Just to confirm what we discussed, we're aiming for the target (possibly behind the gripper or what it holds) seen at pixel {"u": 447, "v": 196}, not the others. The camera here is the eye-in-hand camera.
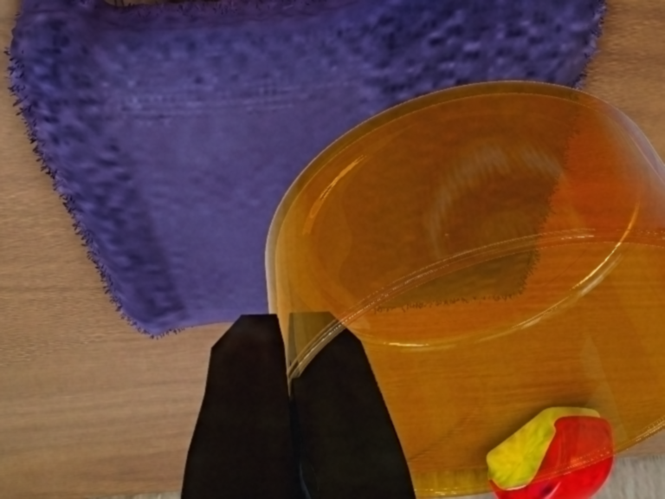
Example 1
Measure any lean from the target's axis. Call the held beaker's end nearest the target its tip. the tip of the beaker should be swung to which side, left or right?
right
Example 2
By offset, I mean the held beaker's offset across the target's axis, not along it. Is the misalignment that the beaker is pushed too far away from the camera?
Yes
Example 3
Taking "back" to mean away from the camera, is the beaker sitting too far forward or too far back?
too far back
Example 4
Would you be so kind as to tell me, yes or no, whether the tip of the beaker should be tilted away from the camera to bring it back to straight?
No
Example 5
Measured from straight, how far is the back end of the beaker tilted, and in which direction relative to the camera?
5°, toward the camera
